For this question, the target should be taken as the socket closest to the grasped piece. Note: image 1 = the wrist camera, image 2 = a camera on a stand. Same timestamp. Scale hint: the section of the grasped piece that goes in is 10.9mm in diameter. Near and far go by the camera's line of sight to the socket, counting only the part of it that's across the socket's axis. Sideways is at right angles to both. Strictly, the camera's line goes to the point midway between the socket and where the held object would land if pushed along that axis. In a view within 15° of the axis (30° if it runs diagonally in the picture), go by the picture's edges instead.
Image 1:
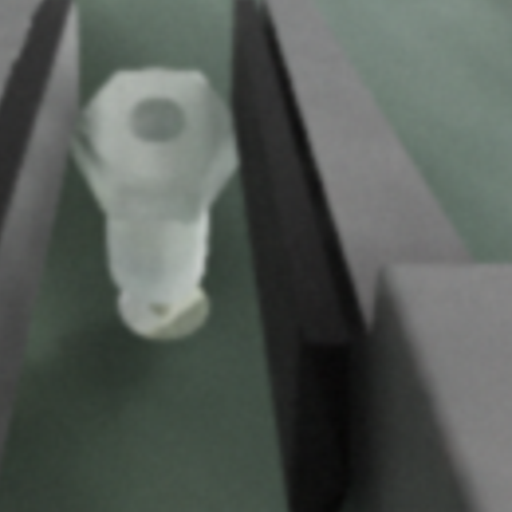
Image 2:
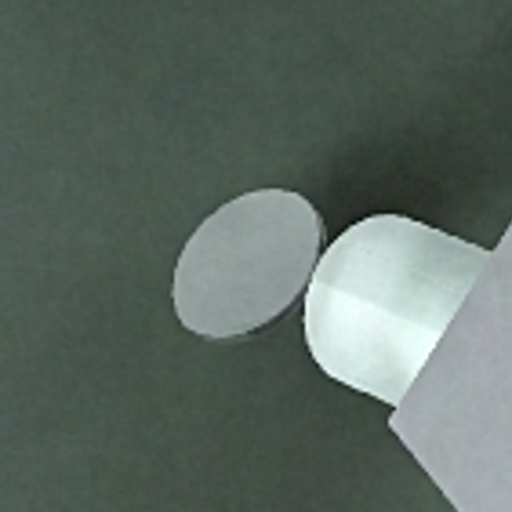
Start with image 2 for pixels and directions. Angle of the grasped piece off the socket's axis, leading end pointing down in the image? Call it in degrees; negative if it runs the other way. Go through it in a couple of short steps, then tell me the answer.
Leading end at (367, 297)
10 mm back along its center line: (468, 339)
If it were straight, that would be at (451, 376)
The difference has a component of 37.9 px up in the image
At about 16.43 px/mm, that's 37.9 / 16.43 = 2.3 mm
Its back end leans asin(2.3 / 10) = 13° that way, so its leading end points down in the image
So: 13
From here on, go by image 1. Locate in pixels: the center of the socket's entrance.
(164, 302)
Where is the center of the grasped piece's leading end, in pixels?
(156, 262)
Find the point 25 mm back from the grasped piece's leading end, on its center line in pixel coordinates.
(156, 119)
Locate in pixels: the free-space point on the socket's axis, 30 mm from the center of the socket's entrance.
(165, 99)
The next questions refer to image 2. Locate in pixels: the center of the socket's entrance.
(249, 266)
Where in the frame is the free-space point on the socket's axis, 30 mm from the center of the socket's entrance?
(496, 507)
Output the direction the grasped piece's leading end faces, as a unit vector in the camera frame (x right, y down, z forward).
[-0.56, -0.25, 0.79]
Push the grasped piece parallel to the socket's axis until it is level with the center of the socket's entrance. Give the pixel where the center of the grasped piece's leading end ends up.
(287, 220)
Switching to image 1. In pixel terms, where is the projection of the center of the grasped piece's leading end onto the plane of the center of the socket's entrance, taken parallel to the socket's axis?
(156, 326)
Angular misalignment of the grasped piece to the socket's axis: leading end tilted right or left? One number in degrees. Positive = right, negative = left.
0
